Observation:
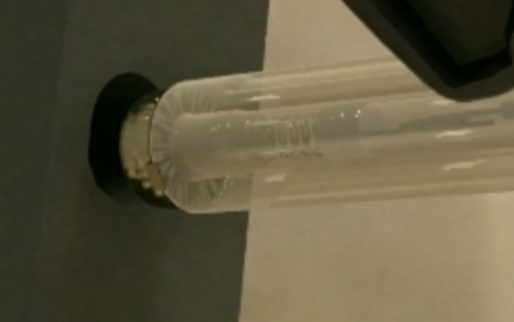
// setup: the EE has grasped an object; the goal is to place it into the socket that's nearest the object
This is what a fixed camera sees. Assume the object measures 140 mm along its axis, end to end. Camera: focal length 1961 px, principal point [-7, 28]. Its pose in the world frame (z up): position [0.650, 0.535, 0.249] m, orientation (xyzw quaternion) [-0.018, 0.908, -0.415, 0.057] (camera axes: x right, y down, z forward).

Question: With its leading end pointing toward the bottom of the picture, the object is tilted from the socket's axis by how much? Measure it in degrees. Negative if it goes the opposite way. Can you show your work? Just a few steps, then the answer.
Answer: Leading end at [148, 151]
30 mm back along its center line: [383, 127]
If it were straight, that would be at [387, 137]
The difference has a component of 9.8 px toward the top of the picture
At about 10.05 px/mm, that's 9.8 / 10.05 = 1.0 mm
Its rear end leans asin(1.0 / 30) = 2° that way, so its leading end points toward the bottom of the picture
Answer: +2
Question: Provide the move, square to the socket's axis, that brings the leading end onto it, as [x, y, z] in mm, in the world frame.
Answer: [-2.4, -3.5, -1.5]
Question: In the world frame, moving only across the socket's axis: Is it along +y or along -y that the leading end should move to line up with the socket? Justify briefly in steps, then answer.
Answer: Move toward the bottom of the picture ≈ -1.2 mm, along [-0.06, 0.70, -0.72]
Move to the far side ≈ 4.4 mm, along [-0.57, -0.61, -0.55]
y: -1.2 × 0.7 + 4.4 × -0.61 = -3.5 mm
Answer: -y
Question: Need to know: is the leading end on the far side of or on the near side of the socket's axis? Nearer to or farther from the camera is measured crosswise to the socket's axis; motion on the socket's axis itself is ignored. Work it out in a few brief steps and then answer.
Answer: Leading end at [148, 151], socket at [131, 141]
Gap along the axis ≈ 5.6 mm
Pushed straight in, it lands at [108, 154]
Its miss has a component of 24.1 px to the near side
Scale that way ≈ 5.52 px/mm
Offset = 24.1 / 5.52 = 4.4 mm
Answer: Near side
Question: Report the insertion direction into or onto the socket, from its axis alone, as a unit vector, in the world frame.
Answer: [0.82, -0.38, -0.43]
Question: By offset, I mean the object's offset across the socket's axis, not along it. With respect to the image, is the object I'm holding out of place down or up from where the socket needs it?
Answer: down
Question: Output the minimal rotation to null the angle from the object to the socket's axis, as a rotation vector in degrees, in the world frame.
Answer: [-1, -2, 0]
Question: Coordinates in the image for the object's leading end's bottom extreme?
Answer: [153, 209]
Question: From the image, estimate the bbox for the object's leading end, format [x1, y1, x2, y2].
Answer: [111, 95, 183, 208]
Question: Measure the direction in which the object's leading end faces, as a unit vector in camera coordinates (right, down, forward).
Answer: [-0.73, 0.12, 0.68]
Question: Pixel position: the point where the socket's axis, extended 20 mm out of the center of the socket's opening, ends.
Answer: [279, 132]
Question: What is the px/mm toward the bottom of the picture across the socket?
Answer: 8.8
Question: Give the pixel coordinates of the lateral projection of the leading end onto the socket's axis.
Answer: [171, 139]
